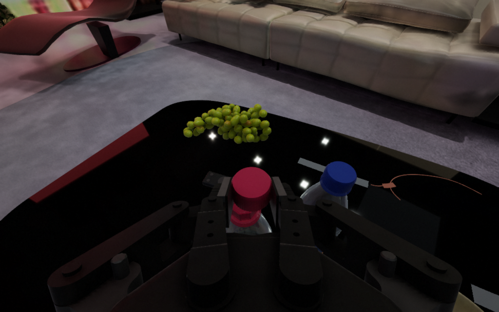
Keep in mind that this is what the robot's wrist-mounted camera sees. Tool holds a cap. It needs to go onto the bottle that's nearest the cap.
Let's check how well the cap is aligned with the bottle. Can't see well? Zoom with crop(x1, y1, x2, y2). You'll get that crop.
crop(190, 150, 290, 250)
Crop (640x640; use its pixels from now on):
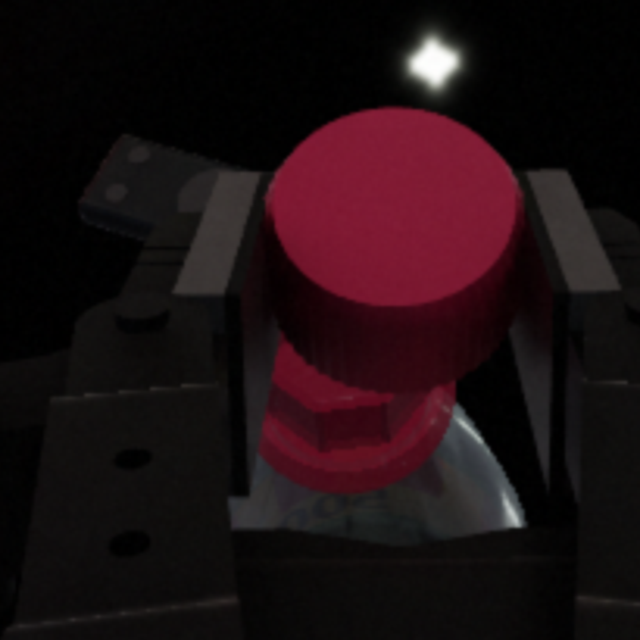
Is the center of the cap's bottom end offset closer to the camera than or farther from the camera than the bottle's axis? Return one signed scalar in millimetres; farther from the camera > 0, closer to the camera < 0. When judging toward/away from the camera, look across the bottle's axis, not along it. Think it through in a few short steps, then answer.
Leading end at (394, 278), bottle at (342, 329)
Gap along the axis ≈ 22.7 mm
Pushed straight on, it lands at (397, 368)
Its miss has a component of 42.8 px closer to the camera
Scale that way ≈ 6.68 px/mm
Offset = 42.8 / 6.68 = 6.4 mm
Final answer: -6.4
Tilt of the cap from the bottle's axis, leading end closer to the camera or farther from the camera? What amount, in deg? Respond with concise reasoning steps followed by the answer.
If it were straight, the cap would be seen about 31° from end-on
It's seen about 33° from end-on
Its top leans 33 - 31 = 2° farther from the camera, so its leading end points closer to the camera
Final answer: 2 degrees closer
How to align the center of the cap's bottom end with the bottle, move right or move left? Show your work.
Leading end at (394, 278), bottle at (342, 329)
Gap along the axis ≈ 22.7 mm
Pushed straight on, it lands at (397, 368)
Its miss has a component of 52.7 px right
Scale that way ≈ 7.37 px/mm
Offset = 52.7 / 7.37 = 7.2 mm
Final answer: left
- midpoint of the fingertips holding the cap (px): (394, 266)
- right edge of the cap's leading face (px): (520, 271)
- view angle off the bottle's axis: 29 degrees
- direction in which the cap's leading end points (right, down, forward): [0.01, 0.69, 0.73]
